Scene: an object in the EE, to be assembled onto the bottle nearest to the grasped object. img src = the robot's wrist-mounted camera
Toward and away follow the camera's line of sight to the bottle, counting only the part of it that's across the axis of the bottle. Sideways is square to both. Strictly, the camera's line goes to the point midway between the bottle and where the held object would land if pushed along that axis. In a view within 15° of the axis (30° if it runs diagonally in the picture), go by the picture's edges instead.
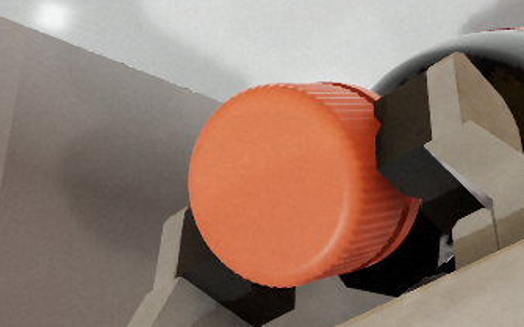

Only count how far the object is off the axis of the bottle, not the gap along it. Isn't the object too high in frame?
Yes

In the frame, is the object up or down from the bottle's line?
It's up from the line in the frame.

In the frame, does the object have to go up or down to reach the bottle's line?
It has to go down in the frame.

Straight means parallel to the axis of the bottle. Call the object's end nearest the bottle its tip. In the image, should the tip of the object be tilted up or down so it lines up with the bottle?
up
